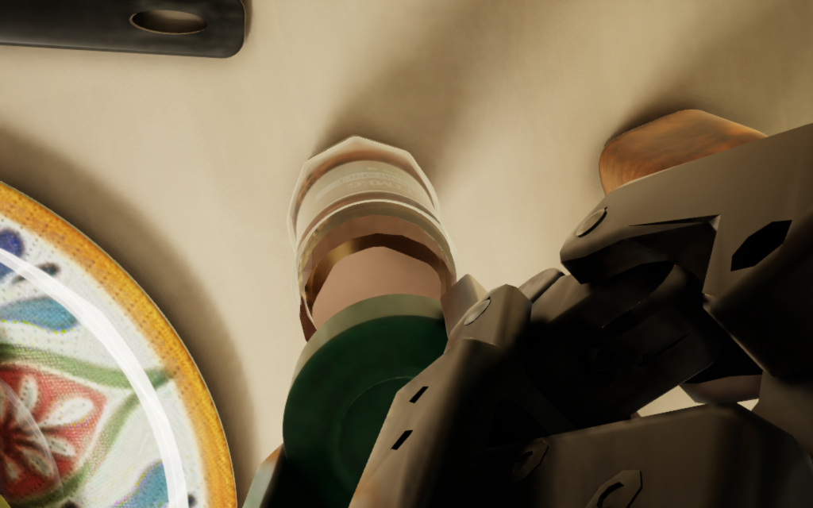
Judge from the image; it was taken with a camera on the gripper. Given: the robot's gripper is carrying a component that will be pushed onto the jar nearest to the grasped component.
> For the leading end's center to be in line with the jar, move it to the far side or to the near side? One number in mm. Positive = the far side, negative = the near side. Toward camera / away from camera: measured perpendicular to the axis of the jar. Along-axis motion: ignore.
-5.1
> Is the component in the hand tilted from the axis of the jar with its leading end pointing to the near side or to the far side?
far side
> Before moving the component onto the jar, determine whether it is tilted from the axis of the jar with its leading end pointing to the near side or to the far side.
far side
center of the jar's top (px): [379, 312]
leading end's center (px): [398, 396]
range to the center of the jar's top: 20.8 cm
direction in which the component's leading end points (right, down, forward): [-0.06, -0.24, 0.97]
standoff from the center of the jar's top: 33.0 mm
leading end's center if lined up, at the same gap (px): [390, 372]
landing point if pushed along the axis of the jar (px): [386, 333]
